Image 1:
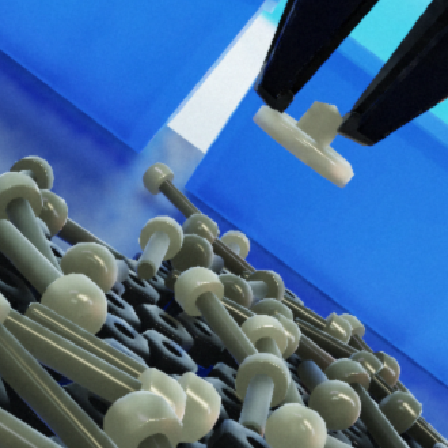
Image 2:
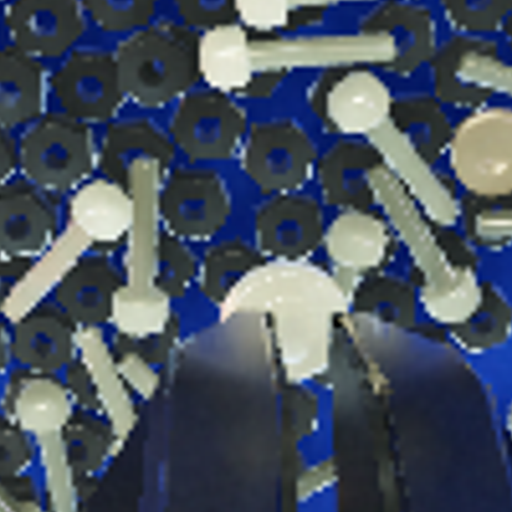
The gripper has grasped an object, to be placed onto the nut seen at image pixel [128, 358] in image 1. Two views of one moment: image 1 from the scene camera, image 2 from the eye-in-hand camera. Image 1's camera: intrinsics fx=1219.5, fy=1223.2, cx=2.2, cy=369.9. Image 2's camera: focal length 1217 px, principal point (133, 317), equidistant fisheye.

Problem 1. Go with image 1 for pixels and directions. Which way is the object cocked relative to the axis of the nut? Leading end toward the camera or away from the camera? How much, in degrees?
away, 1 deg
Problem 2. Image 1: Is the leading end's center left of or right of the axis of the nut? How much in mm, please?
right, 0.6 mm
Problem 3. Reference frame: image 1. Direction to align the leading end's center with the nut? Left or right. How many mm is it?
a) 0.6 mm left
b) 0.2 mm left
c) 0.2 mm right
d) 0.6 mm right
a
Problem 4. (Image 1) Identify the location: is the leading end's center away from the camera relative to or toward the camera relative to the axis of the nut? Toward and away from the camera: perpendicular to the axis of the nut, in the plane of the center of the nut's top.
away
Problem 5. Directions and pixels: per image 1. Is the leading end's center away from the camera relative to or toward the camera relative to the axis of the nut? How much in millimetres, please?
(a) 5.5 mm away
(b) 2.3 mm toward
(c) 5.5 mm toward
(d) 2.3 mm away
a
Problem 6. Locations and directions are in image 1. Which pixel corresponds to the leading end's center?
(297, 153)
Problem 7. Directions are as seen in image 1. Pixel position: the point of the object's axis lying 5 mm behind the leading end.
(330, 112)
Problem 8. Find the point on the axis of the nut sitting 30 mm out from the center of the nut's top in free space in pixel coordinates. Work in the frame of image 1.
(315, 120)
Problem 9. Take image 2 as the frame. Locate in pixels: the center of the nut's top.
(279, 161)
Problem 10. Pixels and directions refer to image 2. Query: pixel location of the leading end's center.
(285, 318)
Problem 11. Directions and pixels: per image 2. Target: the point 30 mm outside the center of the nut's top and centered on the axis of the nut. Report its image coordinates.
(303, 284)
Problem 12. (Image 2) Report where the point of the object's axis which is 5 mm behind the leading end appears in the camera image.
(288, 344)
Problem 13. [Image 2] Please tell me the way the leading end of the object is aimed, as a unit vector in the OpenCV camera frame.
[0.05, -0.46, 0.89]
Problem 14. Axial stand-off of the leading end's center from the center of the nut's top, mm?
26.3 mm
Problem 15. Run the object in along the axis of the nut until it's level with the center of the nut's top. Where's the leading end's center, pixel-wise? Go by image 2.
(267, 206)
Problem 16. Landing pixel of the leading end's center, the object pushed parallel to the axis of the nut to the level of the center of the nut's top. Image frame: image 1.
(141, 352)
